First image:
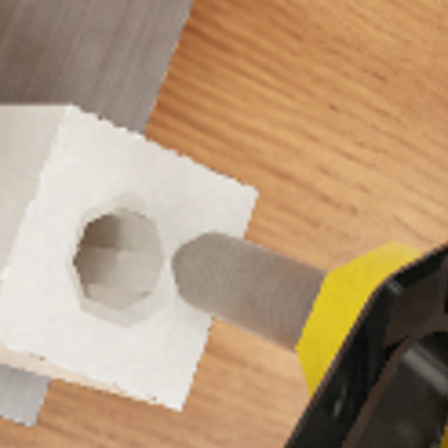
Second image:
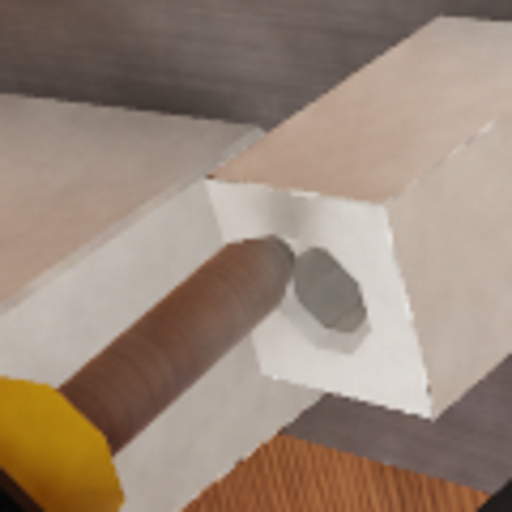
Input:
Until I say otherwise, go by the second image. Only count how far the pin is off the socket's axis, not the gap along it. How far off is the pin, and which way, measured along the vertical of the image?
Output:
5.8 mm toward the top
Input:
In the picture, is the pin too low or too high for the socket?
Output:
It's too high in the picture.
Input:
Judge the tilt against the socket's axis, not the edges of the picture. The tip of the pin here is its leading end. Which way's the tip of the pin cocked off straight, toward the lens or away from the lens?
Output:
Away
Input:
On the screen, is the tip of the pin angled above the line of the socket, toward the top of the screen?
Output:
Yes
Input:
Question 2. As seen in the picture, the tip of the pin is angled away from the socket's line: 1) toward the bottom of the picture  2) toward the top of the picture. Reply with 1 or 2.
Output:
2
